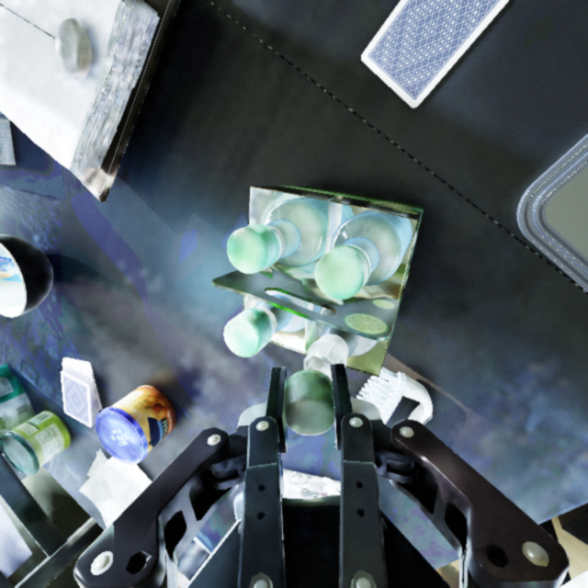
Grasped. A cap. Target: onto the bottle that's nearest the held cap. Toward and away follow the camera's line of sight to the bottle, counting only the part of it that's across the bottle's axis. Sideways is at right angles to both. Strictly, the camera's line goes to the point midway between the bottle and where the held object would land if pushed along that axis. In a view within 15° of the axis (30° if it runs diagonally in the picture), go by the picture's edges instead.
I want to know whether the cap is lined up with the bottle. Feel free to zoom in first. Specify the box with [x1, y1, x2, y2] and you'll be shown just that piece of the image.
[270, 330, 370, 430]
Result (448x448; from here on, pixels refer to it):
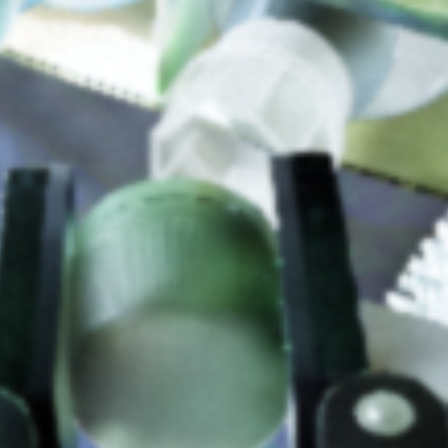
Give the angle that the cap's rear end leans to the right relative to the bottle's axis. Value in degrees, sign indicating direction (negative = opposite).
22
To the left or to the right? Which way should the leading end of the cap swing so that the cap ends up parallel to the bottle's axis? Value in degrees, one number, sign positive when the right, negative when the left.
22
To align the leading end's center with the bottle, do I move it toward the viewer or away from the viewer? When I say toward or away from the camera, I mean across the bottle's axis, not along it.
Toward
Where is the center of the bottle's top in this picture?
(223, 176)
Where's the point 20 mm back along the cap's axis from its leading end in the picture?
(179, 392)
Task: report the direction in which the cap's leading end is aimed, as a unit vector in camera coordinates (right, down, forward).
[0.03, -0.44, 0.90]
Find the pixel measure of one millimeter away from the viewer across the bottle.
6.6
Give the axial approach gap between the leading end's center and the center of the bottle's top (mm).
16.0 mm
